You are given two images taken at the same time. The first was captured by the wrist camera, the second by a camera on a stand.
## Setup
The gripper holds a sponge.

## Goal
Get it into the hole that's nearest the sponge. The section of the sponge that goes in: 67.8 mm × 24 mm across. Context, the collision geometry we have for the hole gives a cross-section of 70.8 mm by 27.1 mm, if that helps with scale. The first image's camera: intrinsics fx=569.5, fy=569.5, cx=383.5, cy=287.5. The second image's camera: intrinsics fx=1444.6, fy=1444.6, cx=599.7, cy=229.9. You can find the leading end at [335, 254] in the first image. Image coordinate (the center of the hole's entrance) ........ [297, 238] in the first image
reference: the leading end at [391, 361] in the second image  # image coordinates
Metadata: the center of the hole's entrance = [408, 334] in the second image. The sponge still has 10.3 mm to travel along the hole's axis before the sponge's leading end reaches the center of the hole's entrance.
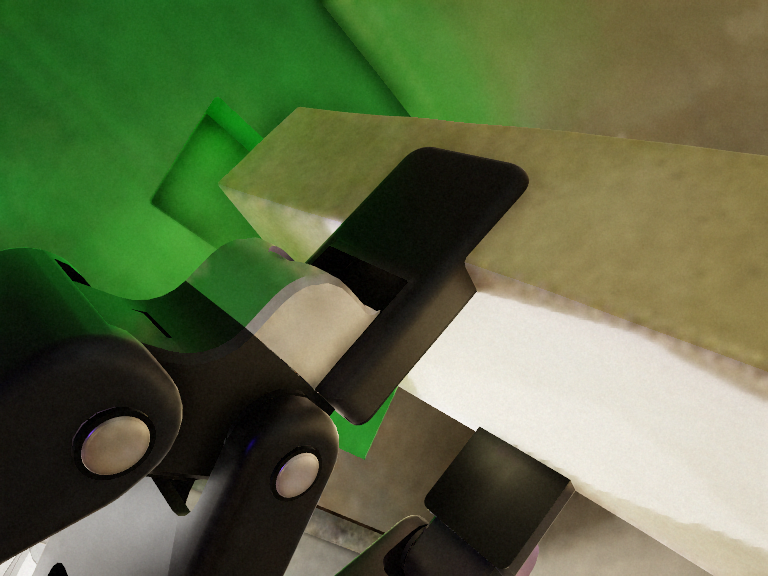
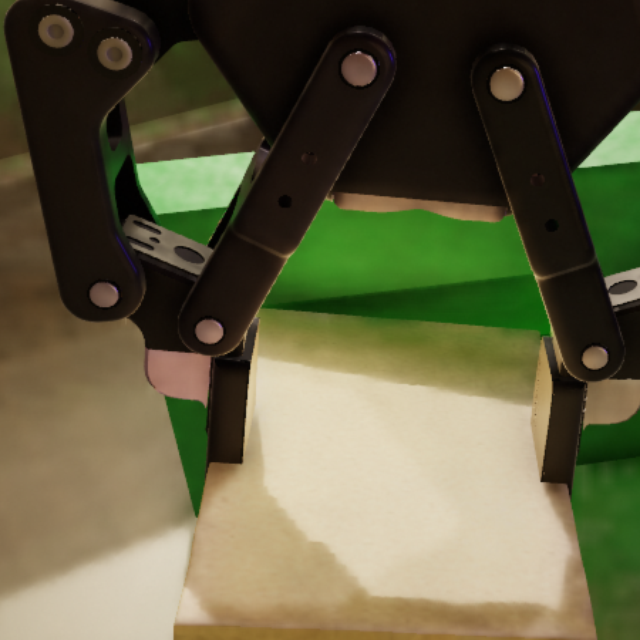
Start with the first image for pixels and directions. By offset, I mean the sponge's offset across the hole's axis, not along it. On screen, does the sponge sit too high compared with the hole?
No

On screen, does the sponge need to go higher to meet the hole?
Yes

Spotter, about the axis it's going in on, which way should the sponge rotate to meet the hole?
Counterclockwise

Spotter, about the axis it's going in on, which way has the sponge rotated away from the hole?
Clockwise

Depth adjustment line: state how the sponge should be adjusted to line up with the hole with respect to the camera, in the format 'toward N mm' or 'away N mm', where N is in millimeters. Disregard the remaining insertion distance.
toward 3.9 mm

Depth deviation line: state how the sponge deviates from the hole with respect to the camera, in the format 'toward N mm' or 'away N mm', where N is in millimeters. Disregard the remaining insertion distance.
away 3.9 mm

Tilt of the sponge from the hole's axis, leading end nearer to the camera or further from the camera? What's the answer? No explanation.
Further

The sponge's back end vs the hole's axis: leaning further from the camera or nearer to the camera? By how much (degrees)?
Nearer, 2°

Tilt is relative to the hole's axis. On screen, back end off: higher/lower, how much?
Lower, 8°

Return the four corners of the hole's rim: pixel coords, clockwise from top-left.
[216, 94], [398, 263], [357, 345], [147, 201]

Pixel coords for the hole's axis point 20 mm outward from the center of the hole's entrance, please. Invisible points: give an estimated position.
[352, 247]

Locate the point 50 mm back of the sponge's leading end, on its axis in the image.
[504, 324]

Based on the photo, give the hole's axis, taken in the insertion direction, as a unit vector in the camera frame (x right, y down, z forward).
[-0.71, -0.15, 0.68]

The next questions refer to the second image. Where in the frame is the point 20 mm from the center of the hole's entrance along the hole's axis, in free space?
[412, 386]

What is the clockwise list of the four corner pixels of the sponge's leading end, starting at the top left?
[247, 305], [539, 327], [527, 414], [242, 395]

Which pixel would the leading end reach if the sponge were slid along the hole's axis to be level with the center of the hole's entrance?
[390, 335]

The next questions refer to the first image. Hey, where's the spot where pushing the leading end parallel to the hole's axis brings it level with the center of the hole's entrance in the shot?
[308, 249]

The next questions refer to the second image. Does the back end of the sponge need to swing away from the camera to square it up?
Yes
